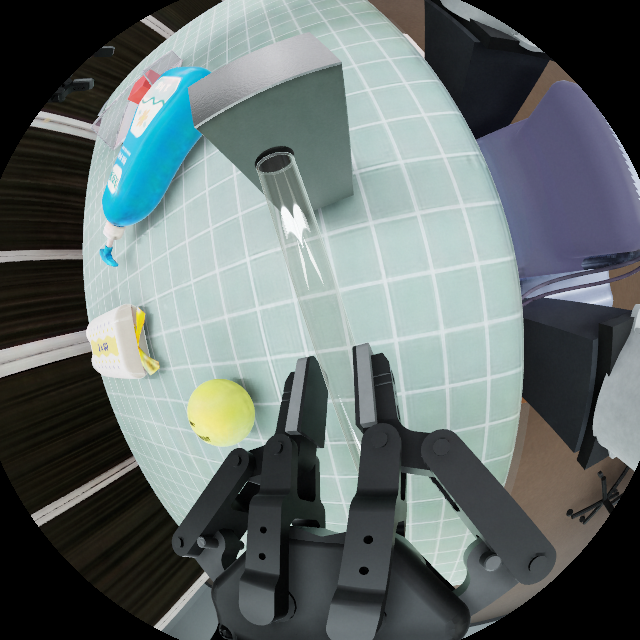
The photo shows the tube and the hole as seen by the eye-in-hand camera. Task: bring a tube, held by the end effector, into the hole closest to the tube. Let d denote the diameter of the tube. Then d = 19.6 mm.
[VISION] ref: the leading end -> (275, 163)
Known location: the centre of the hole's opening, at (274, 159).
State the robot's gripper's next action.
Tilt the tube's rear end 3.3° right and 5.2° toward the camera, pivoting on its leading end. Move the tube 1.6 mm away from the camera. Then slide it straight in.
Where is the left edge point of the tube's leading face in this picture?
(256, 170)
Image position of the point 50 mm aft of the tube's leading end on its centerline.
(305, 254)
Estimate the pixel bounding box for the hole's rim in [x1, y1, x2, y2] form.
[254, 146, 294, 172]
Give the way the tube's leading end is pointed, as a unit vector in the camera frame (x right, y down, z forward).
[-0.31, -0.94, -0.12]
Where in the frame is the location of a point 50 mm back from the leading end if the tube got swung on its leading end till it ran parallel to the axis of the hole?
(310, 250)
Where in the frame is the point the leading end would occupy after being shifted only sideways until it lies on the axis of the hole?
(276, 164)
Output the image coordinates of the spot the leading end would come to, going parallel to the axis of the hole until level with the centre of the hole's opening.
(273, 158)
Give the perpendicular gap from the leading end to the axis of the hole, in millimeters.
1.6 mm
